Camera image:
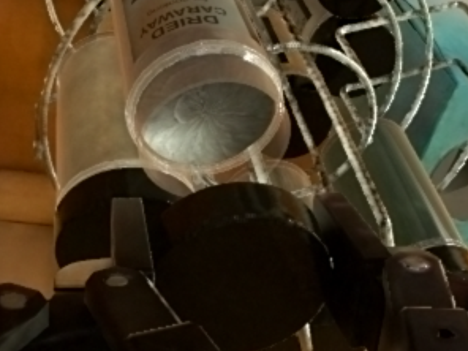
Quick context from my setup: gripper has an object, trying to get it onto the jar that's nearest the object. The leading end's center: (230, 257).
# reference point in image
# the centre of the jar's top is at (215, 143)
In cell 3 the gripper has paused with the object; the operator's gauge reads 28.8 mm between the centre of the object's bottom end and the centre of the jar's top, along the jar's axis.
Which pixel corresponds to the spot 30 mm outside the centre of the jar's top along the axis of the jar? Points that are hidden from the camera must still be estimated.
(239, 227)
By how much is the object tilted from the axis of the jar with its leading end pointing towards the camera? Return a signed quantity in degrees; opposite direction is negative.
-7.9
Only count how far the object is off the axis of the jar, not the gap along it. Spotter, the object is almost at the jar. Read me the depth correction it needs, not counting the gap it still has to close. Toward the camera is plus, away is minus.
+10.7 mm
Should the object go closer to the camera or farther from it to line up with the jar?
Closer
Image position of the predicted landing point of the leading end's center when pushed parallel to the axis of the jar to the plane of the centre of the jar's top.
(210, 176)
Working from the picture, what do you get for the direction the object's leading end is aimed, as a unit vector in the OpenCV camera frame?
[-0.01, -0.48, 0.88]
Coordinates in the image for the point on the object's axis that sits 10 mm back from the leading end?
(237, 285)
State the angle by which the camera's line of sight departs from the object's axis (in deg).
42.6 degrees
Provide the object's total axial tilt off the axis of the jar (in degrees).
7.9 degrees
